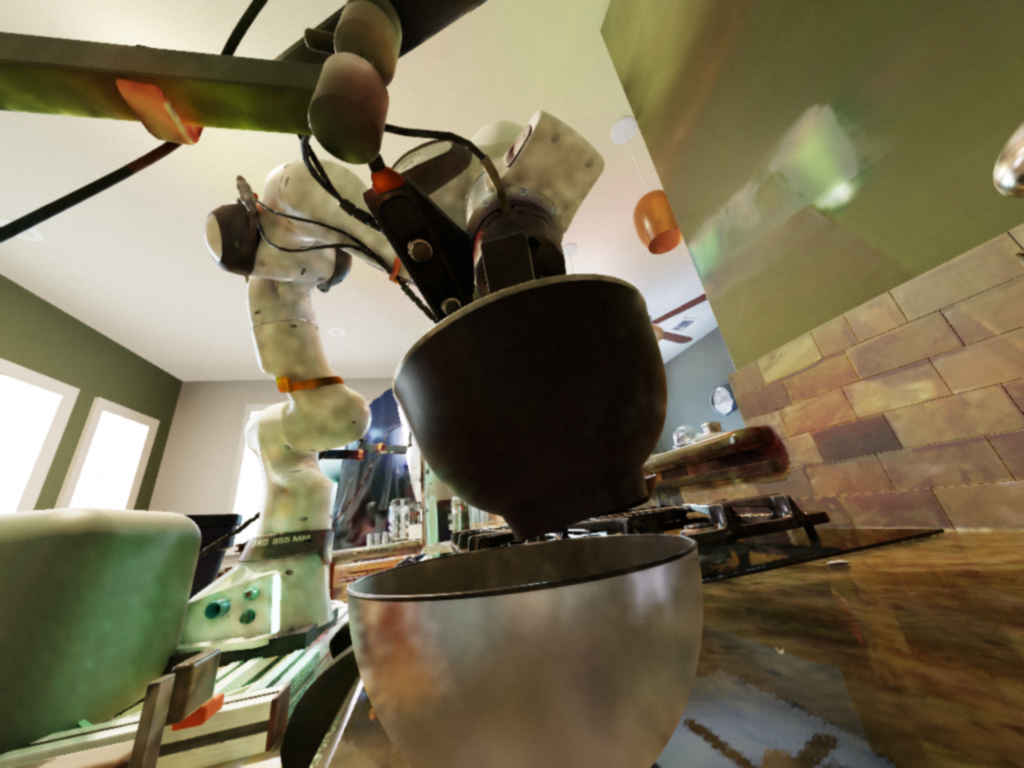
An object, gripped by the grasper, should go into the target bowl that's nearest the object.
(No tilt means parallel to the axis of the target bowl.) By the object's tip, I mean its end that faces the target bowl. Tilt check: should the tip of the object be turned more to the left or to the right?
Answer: left

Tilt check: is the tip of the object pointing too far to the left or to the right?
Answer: right

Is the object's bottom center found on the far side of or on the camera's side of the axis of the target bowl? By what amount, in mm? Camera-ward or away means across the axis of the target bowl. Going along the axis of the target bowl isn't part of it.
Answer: Can't tell exactly from this view: probably between 10.0 mm to the camera's side and 2.0 mm to the far side. A closer look or another angle would help.

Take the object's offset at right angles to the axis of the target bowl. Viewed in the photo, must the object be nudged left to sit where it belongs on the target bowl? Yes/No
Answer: Yes
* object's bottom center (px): [582, 518]
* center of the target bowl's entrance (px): [522, 556]
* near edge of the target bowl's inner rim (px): [502, 589]
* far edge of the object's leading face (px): [576, 517]
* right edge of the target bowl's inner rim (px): [680, 537]
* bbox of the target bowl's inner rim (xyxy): [351, 535, 693, 595]
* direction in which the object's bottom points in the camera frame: [0.31, 0.87, -0.38]
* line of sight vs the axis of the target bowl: 84.4°
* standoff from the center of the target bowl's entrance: 10.9 mm
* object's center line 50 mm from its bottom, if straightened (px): [559, 393]
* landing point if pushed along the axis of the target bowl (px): [587, 550]
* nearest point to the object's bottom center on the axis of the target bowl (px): [519, 525]
